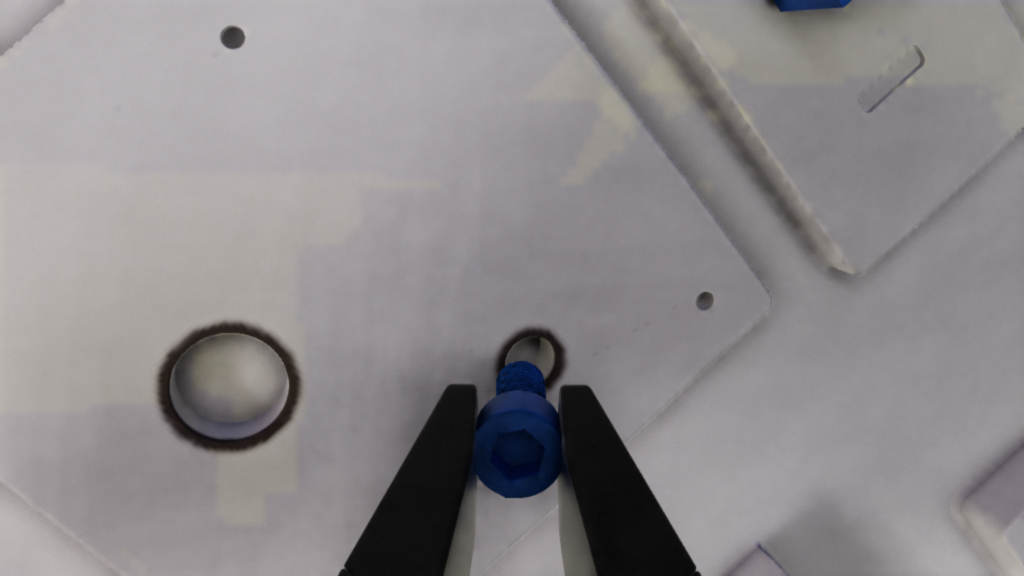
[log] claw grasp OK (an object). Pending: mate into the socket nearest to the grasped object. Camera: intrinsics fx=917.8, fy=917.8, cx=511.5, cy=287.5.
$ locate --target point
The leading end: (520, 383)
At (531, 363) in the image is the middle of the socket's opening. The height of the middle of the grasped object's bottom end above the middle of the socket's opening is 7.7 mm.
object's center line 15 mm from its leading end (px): (519, 417)
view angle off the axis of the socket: 24°
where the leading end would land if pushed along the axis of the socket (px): (508, 367)
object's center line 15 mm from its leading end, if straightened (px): (546, 417)
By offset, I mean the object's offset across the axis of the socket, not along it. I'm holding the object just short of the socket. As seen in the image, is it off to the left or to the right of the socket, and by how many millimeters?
To the left, 3.9 mm
